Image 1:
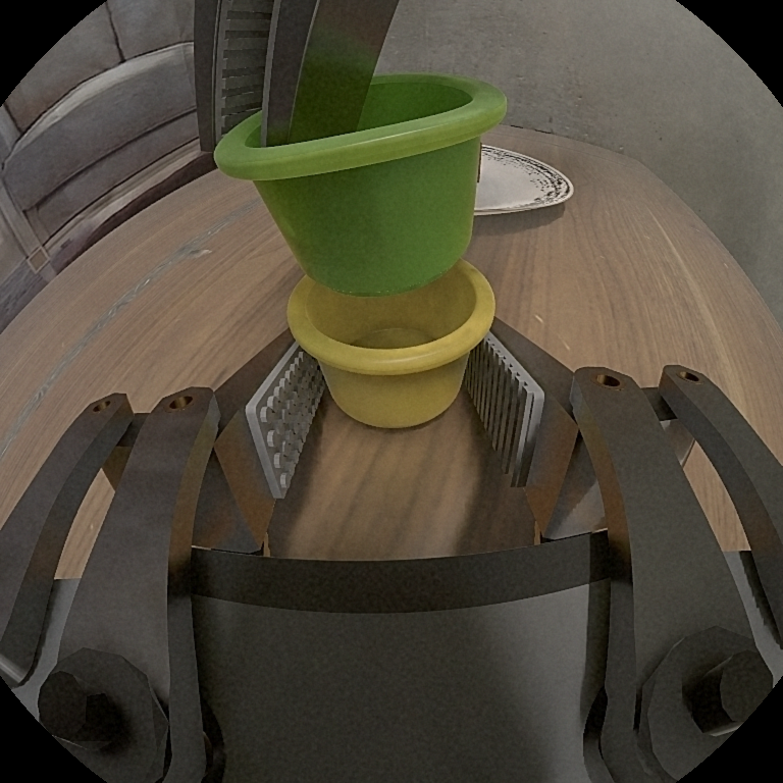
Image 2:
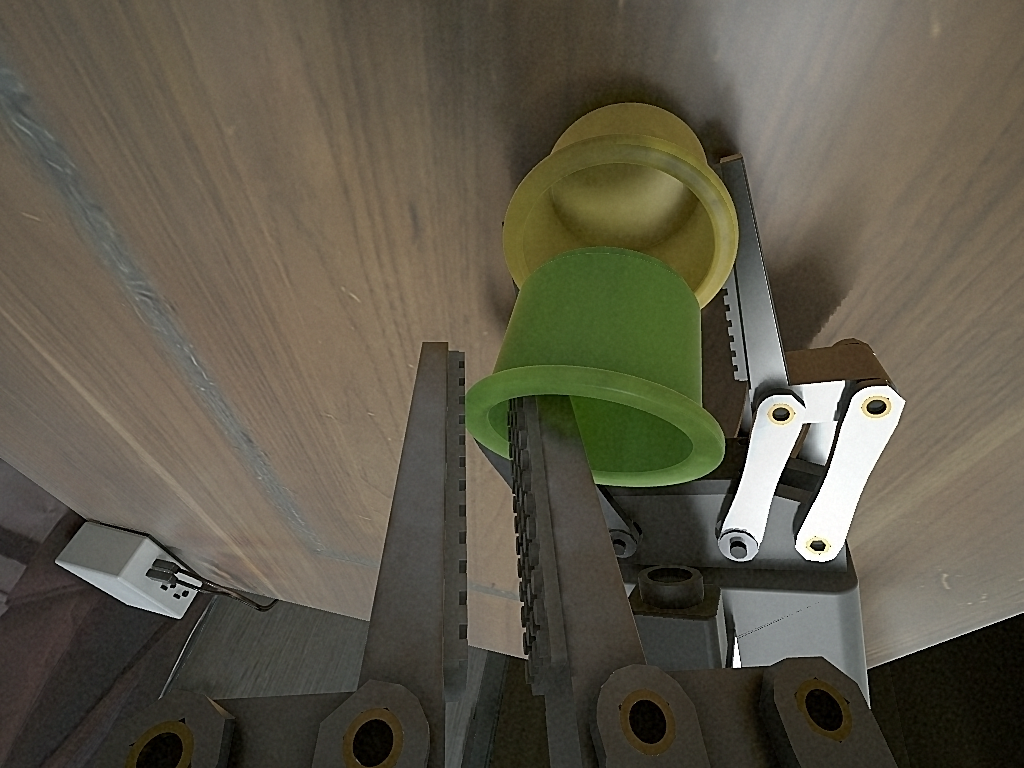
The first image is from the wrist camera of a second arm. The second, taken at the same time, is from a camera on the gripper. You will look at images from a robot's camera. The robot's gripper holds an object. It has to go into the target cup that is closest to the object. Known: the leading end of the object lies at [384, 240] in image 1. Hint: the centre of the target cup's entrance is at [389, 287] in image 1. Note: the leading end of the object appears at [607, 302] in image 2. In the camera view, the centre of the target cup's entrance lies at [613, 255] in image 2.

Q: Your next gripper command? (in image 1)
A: Tilt the object's tail end 5.7° right and 11.6° to the far side, pivoting on its leading end. Move the object 2 mm to the far side. Then guide it straight in.
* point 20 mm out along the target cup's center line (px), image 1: [385, 217]
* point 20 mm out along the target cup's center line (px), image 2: [606, 311]
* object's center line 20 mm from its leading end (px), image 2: [595, 380]
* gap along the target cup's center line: 15 mm
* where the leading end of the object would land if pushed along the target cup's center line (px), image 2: [613, 262]
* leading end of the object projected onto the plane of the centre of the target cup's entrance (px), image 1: [387, 291]
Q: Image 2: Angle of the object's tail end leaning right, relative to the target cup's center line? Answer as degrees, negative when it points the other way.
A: -1.0
